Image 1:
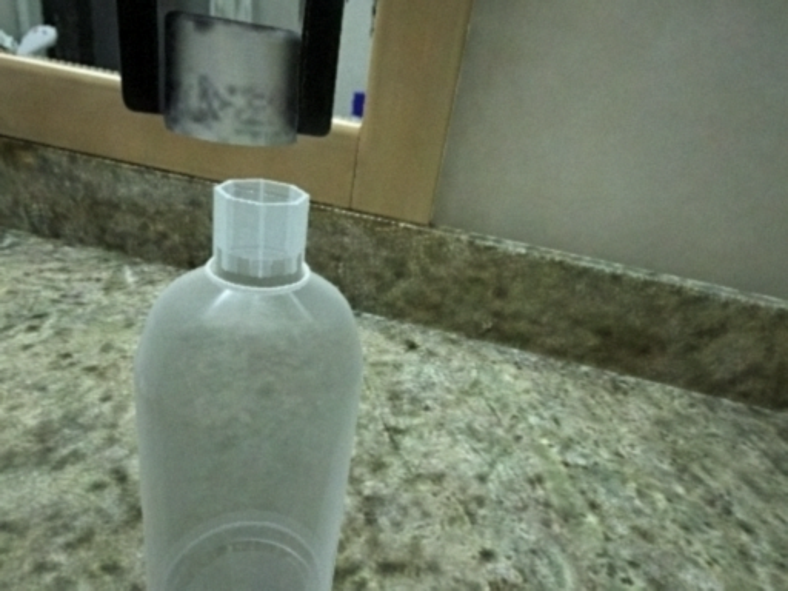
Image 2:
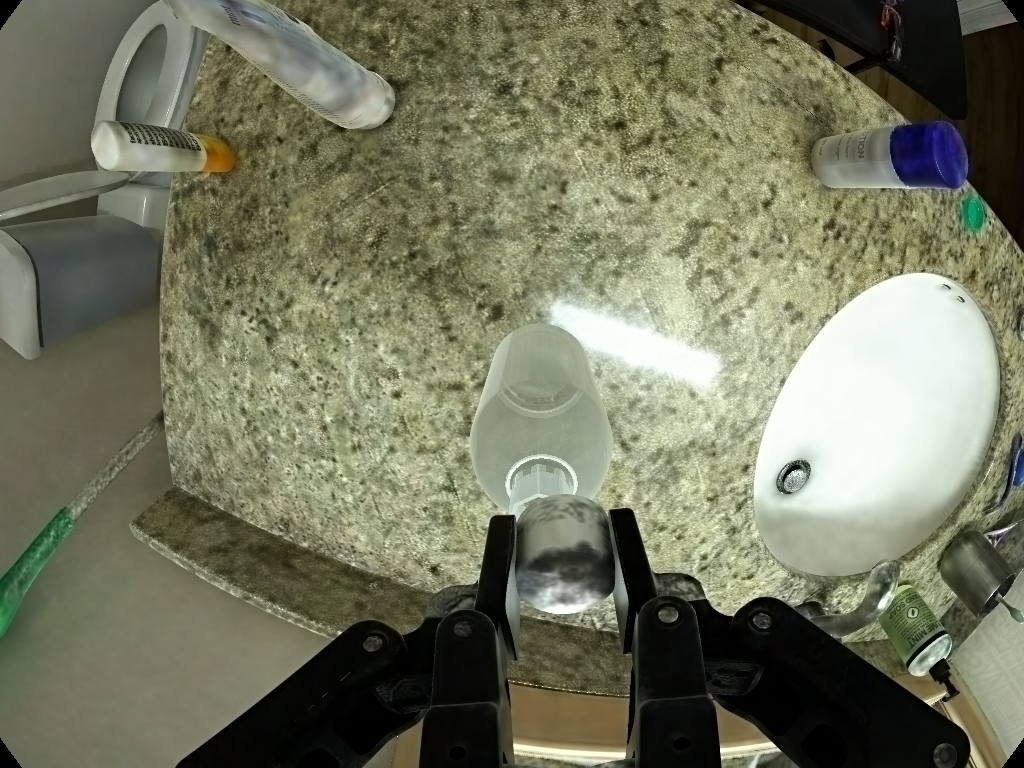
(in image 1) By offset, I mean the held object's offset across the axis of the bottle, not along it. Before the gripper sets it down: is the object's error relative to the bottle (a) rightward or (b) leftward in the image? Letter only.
b

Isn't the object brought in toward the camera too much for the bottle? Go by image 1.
Yes

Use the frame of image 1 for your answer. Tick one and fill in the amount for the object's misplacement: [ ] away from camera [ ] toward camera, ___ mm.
Toward camera, 7 mm

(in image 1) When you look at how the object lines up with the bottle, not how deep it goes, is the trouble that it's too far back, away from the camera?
No
